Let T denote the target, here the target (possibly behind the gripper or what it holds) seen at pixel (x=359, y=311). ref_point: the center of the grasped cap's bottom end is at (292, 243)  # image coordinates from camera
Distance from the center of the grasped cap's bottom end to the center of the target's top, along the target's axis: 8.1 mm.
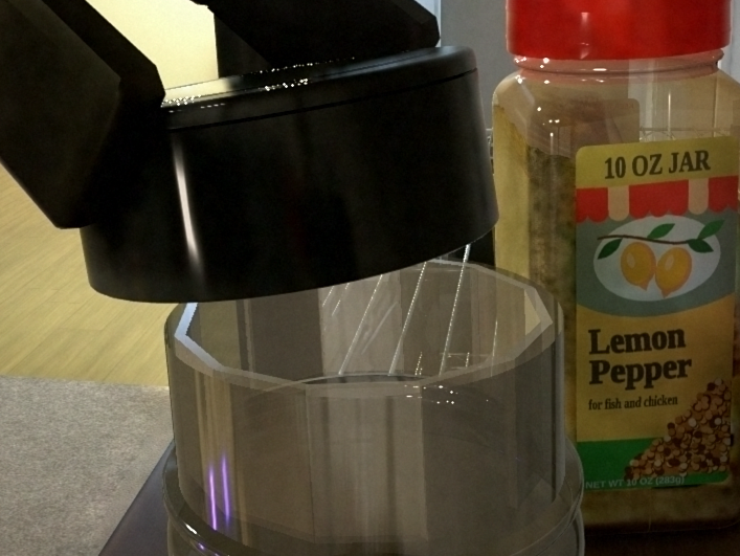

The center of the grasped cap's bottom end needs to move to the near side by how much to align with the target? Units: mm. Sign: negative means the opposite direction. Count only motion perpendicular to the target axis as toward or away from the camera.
5
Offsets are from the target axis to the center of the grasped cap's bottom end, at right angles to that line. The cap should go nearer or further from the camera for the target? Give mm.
Nearer, 5 mm.
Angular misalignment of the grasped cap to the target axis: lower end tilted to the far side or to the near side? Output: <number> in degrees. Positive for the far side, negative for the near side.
-5
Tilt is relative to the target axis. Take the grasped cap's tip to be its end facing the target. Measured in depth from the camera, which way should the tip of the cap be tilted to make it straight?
Away from the camera
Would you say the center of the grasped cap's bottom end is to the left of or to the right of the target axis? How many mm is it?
left, 8 mm
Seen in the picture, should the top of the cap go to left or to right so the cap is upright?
right
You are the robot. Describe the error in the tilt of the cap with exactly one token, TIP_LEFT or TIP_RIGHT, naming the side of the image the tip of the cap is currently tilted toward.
TIP_RIGHT
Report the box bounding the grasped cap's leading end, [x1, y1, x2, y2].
[89, 197, 498, 304]
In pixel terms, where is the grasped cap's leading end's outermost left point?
(93, 273)
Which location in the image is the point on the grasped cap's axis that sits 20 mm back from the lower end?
(267, 94)
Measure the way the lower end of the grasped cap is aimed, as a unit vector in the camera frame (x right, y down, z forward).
[0.17, 0.98, 0.12]
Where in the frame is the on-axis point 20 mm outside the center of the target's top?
(351, 160)
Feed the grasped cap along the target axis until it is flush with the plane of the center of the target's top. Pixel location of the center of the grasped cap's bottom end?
(296, 301)
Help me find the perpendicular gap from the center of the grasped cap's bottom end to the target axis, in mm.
10 mm
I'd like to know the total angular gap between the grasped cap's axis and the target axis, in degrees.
8°
